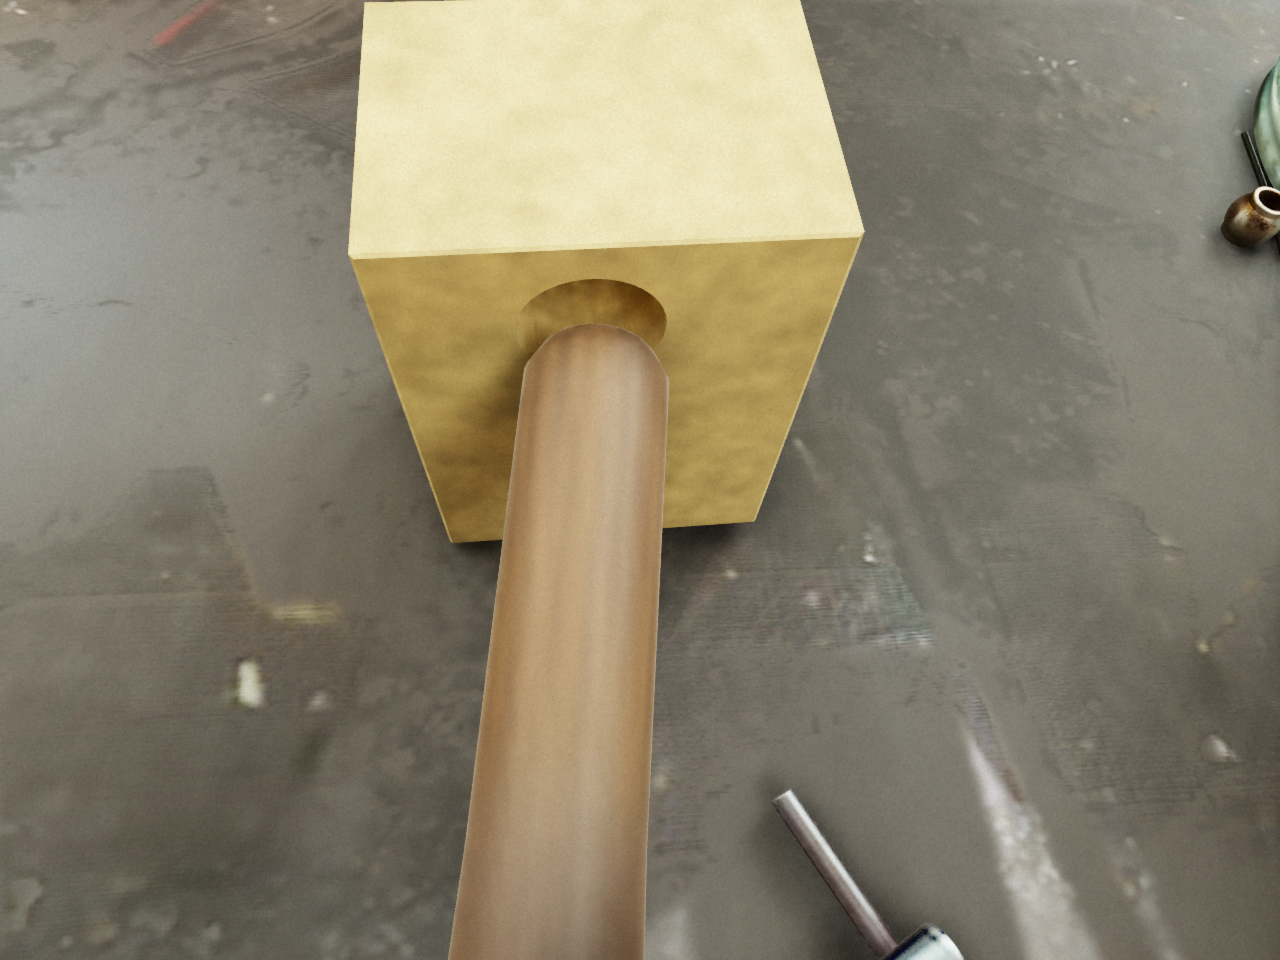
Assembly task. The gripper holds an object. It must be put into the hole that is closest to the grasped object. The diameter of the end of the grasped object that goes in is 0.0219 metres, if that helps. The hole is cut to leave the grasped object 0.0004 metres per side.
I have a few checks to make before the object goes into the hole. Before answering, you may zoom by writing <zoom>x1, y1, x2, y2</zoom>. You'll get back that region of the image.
<zoom>250, 260, 950, 960</zoom>
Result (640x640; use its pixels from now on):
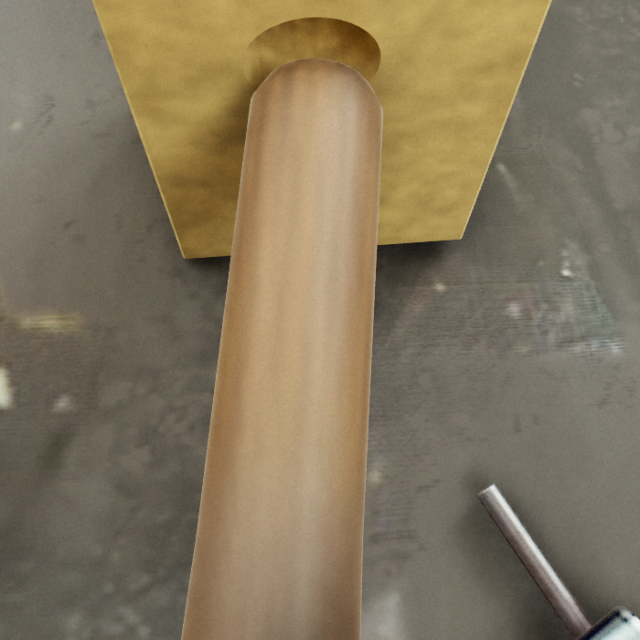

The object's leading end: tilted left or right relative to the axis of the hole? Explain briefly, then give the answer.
Leading end at (318, 87)
50 mm back along its center line: (292, 380)
If it were straight, that would be at (346, 381)
The difference has a component of 53.0 px left
At about 7.19 px/mm, that's 53.0 / 7.19 = 7.4 mm
Its rear end leans asin(7.4 / 50) = 9° that way, so its leading end points right
Answer: Right

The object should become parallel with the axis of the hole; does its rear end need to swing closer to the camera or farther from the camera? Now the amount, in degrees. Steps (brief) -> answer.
If it were straight, the object would be seen about 55° from end-on
It's seen about 54° from end-on
Its rear end leans 55 - 54 = 1° closer to the camera, so its leading end points farther from the camera
Answer: Farther, 1°

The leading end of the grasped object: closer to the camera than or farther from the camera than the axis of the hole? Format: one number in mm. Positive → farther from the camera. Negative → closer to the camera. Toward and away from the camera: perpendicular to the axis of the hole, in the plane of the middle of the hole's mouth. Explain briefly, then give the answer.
Leading end at (318, 87), hole at (312, 63)
Gap along the axis ≈ 2.1 mm
Pushed straight in, it lands at (317, 77)
Its miss has a component of 15.0 px farther from the camera
Scale that way ≈ 3.6 px/mm
Offset = 15.0 / 3.6 = 4.2 mm
Answer: 4.2

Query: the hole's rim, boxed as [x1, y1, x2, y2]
[242, 17, 381, 102]

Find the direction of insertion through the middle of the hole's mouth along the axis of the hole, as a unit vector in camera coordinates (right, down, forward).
[-0.10, -0.88, 0.46]

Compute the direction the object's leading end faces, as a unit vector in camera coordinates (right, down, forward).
[0.05, -0.88, 0.48]

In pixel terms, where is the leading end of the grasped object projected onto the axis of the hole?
(312, 73)
